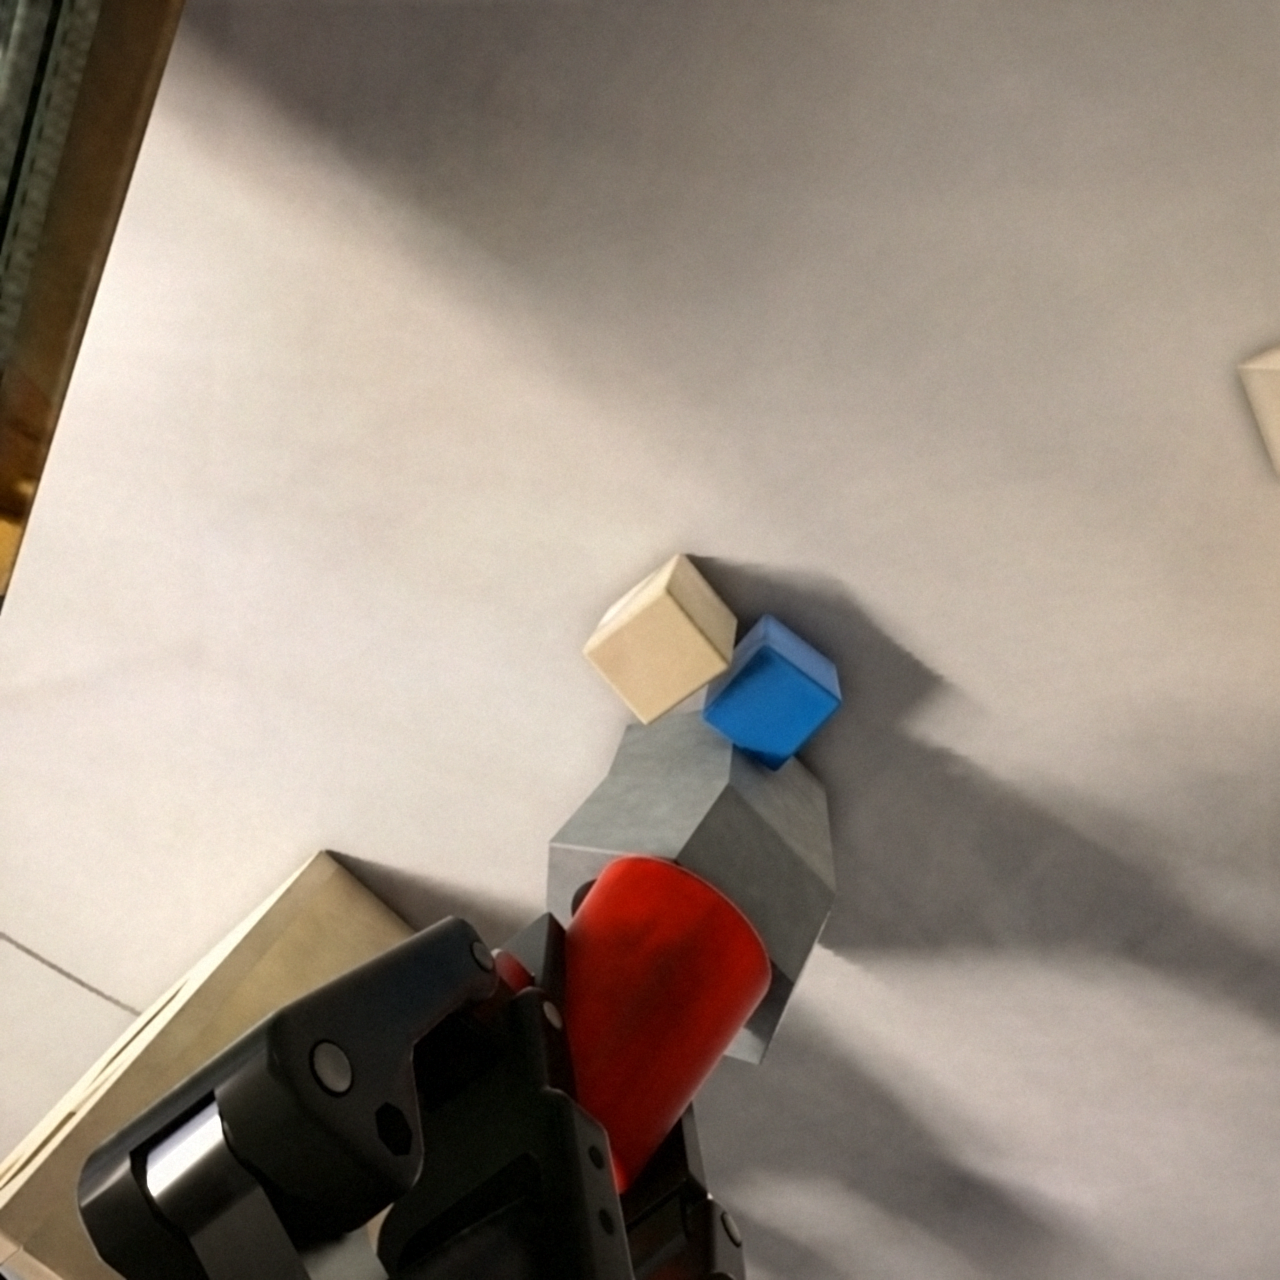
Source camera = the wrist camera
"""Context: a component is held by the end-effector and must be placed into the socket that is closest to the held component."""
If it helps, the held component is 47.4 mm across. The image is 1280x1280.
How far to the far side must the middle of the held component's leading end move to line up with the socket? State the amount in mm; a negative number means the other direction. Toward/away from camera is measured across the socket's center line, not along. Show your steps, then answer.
Leading end at (684, 927), socket at (653, 955)
Gap along the axis ≈ 3.2 mm
Pushed straight in, it lands at (690, 917)
Its miss has a component of 51.6 px to the near side
Scale that way ≈ 2.08 px/mm
Offset = 51.6 / 2.08 = 24.8 mm
=> 24.8

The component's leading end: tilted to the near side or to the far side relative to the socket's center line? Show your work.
Leading end at (684, 927)
30 mm back along its center line: (615, 1030)
If it were straight, that would be at (619, 1030)
The difference has a component of 3.2 px to the far side
At about 2.04 px/mm, that's 3.2 / 2.04 = 1.6 mm
Its tail end leans asin(1.6 / 30) = 3° that way, so its leading end points to the near side
=> near side

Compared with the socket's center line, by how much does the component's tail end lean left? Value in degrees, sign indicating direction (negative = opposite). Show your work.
Leading end at (684, 927)
30 mm back along its center line: (615, 1030)
If it were straight, that would be at (619, 1030)
The difference has a component of 3.2 px left
At about 4.74 px/mm, that's 3.2 / 4.74 = 0.7 mm
Its tail end leans asin(0.7 / 30) = 1° that way, so its leading end points right
=> 1

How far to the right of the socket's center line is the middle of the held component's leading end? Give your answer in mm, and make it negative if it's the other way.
2.6
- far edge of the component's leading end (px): (659, 965)
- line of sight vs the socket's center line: 61°
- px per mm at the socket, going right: 3.8
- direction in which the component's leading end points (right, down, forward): [0.54, -0.51, 0.67]
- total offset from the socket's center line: 24.9 mm
